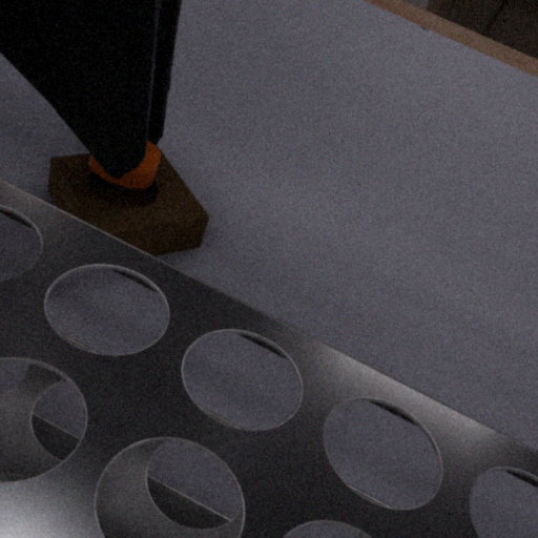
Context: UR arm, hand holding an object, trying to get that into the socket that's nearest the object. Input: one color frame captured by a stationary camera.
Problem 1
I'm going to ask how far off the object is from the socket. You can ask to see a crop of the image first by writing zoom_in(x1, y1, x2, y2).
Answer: zoom_in(40, 100, 200, 260)
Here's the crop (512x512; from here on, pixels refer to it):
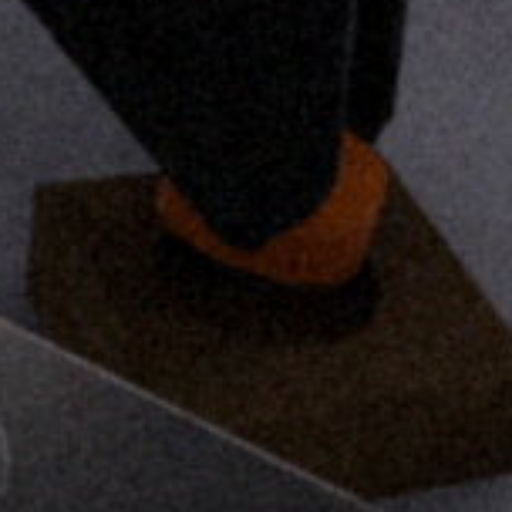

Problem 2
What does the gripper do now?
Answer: Tilt the object's tail end 8° left and 15° to the near side, pivoting on its bottom. Move the object 1.8 mm right. Then push it straight in.

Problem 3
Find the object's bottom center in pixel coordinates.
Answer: (258, 233)

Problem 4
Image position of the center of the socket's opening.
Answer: (269, 273)

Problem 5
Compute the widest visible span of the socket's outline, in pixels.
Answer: 229 px

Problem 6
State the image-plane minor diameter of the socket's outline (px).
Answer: 136 px

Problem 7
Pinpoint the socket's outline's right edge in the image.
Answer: (380, 296)

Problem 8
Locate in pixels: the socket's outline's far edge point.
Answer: (281, 208)

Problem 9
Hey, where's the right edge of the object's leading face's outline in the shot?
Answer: (358, 267)

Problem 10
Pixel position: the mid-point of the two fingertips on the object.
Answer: (379, 148)

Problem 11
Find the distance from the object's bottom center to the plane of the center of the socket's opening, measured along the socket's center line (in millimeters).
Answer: 4.5 mm

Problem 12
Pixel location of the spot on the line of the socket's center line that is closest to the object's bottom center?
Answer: (276, 238)

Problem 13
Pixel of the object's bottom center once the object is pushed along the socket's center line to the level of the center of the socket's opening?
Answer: (252, 268)
